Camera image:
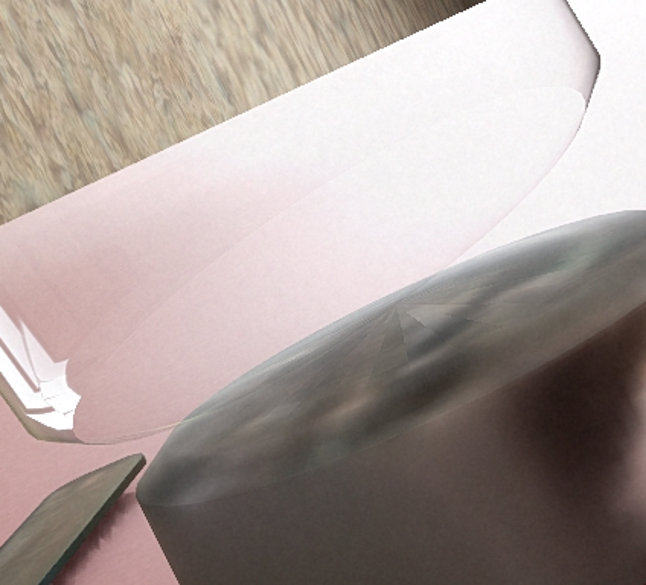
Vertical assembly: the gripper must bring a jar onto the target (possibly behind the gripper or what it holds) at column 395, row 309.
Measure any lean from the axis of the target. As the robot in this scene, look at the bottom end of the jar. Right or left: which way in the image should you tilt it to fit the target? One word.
left
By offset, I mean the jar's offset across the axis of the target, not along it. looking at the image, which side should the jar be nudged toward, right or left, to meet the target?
right
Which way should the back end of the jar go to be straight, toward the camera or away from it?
Away from the camera, by 7°.
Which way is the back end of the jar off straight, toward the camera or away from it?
Toward the camera, by 7°.
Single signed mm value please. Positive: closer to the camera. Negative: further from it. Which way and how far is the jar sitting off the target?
-6
